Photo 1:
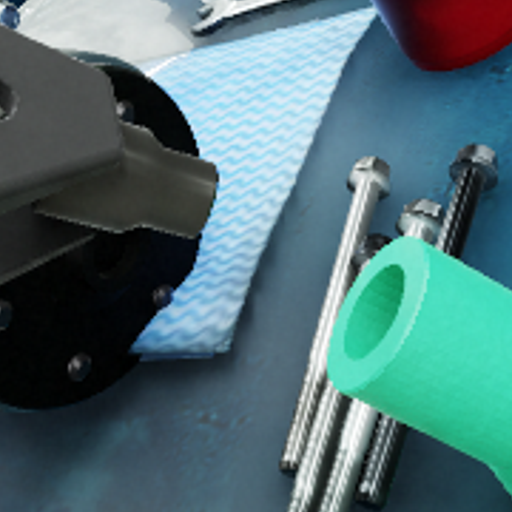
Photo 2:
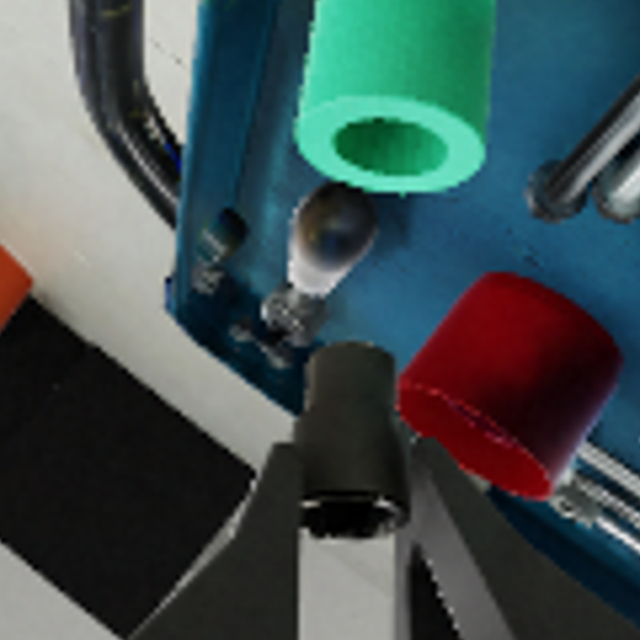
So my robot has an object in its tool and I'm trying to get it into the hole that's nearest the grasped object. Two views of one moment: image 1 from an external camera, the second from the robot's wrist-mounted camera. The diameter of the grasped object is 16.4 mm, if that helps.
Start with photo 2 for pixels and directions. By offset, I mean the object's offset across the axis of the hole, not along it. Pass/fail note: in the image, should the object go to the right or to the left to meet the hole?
To the right

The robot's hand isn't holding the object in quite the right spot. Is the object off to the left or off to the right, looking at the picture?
It's off to the left.

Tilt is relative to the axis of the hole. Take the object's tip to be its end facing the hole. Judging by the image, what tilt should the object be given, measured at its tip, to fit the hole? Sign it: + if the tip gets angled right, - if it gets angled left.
5°

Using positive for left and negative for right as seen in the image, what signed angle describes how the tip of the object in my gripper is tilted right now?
5°

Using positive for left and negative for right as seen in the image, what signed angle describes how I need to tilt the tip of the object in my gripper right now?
-5°

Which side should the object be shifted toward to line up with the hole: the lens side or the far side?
the lens side

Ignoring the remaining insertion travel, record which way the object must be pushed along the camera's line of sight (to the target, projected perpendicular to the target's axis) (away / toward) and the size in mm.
Toward, 2.6 mm

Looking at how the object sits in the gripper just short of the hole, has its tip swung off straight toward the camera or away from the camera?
Its tip has swung 12° away from the camera.

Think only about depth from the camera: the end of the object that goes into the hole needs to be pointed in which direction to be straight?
Toward the camera

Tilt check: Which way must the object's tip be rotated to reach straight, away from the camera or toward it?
The tip must be rotated 12° toward the camera.
